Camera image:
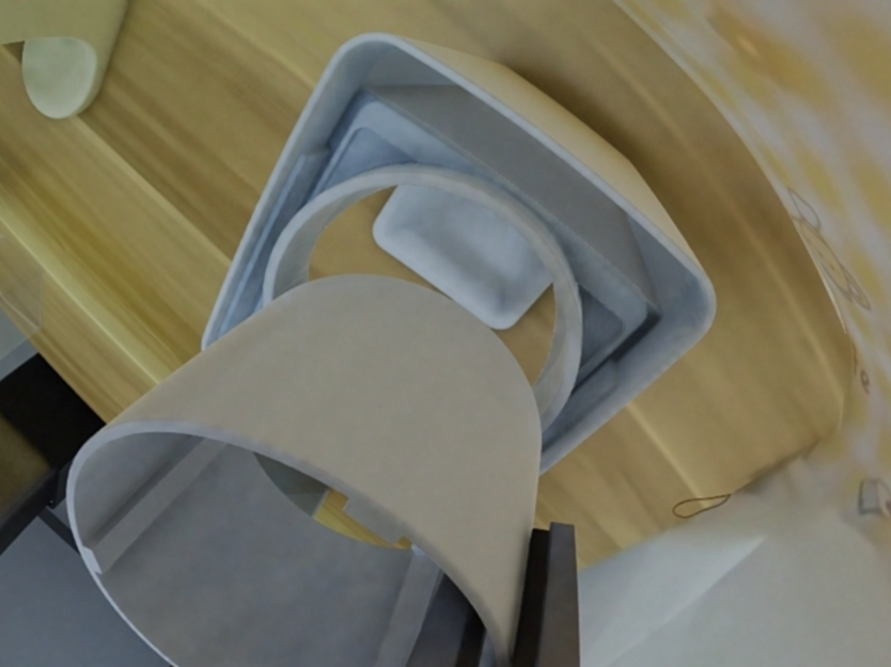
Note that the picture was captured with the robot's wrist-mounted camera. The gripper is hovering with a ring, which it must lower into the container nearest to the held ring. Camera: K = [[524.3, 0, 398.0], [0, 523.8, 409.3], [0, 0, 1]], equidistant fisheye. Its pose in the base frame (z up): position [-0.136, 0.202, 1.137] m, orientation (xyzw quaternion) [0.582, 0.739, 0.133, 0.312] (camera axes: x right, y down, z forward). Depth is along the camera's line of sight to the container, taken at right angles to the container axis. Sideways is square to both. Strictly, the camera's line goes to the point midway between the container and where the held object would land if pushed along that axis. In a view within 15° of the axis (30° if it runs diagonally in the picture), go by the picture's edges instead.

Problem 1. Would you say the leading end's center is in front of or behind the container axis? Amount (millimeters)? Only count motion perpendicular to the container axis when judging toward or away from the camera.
Behind, 22.1 mm
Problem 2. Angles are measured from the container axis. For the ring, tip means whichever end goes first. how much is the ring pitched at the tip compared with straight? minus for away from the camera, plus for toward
-5°
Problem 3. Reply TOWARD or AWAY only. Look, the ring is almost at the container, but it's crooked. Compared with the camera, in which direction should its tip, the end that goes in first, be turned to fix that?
TOWARD
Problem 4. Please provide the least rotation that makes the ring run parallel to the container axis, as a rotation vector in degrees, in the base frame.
[1, 5, 0]
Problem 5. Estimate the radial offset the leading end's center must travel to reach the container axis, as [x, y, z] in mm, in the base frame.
[-22.3, 2.9, 0.0]
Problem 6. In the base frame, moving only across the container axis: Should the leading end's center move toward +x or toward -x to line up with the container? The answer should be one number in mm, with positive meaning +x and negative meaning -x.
-22.3
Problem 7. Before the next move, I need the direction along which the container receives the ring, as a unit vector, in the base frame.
[0.00, 0.00, -1.00]
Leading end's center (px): (373, 435)
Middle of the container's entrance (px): (415, 334)
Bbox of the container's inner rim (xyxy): [197, 24, 726, 540]
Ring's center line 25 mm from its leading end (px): (337, 497)
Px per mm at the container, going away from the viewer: 3.4
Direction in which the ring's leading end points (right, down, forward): [0.27, -0.49, 0.82]
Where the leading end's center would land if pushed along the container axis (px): (393, 401)
